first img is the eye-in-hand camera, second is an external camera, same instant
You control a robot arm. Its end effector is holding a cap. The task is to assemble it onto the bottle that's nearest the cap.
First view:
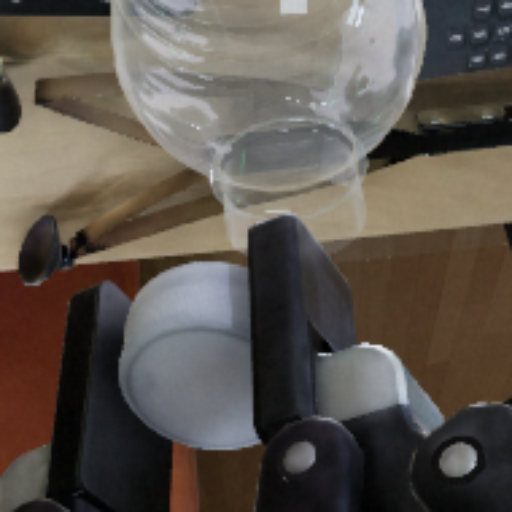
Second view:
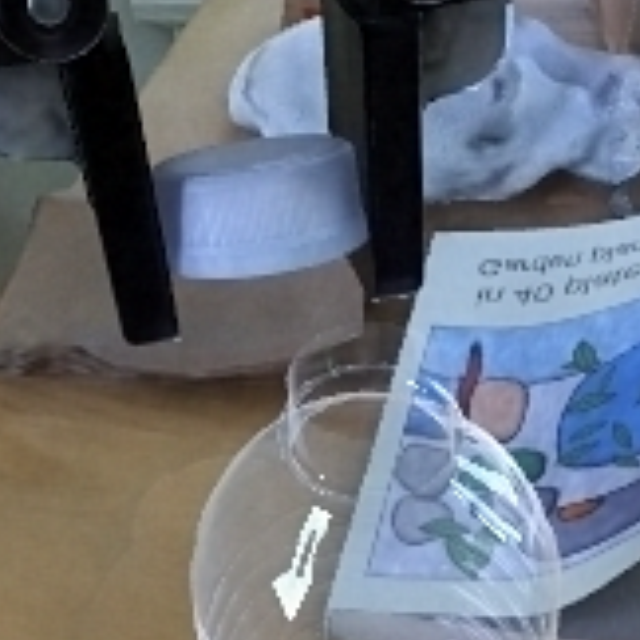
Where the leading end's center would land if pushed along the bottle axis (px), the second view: x=279, y=405

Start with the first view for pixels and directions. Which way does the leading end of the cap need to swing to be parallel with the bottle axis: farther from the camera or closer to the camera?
Closer

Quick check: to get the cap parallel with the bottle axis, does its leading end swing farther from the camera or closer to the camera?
Closer
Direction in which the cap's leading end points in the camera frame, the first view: [0.10, -0.54, 0.84]
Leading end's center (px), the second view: x=263, y=245
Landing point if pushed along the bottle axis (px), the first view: x=206, y=180

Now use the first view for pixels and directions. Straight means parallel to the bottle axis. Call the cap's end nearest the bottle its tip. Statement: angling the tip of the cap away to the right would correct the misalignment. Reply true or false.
false

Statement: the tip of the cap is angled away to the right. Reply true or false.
true
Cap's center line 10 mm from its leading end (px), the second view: x=252, y=170

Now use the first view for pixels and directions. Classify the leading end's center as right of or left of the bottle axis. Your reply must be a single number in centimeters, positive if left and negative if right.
1.42
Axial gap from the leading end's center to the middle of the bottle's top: 3.04 cm
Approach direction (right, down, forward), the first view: [-0.09, -0.79, 0.61]
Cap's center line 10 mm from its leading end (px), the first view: x=210, y=380
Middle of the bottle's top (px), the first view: x=289, y=177
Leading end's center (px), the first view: x=219, y=335
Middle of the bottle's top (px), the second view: x=371, y=424
